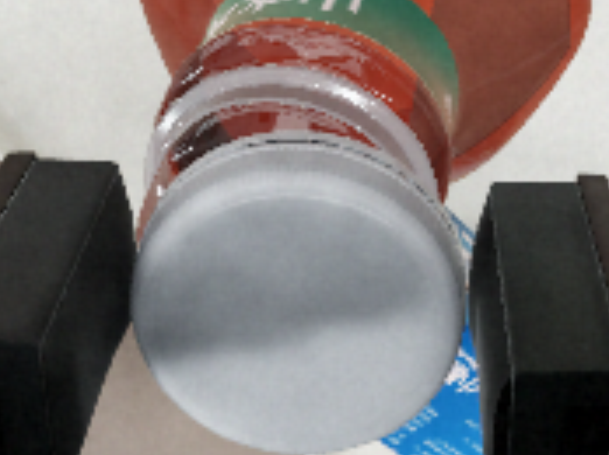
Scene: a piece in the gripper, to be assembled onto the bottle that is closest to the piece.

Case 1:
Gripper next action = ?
Tilt the piece's back end 3° to the left and 11° away from the viewer, pivoting on its leading end. Move the piece 0.5 cm to the left and 0.3 cm away from the viewer. Then slide it straight on.
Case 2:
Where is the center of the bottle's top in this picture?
(269, 257)
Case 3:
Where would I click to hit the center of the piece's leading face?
(301, 279)
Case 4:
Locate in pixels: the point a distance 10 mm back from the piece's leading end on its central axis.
(295, 318)
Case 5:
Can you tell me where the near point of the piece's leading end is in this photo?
(347, 136)
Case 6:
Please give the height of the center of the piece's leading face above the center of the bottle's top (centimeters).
0.7 cm
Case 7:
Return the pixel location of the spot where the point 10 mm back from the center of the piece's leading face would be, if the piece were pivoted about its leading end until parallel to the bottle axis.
(286, 329)
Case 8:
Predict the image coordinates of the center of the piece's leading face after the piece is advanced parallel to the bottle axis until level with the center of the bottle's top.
(311, 249)
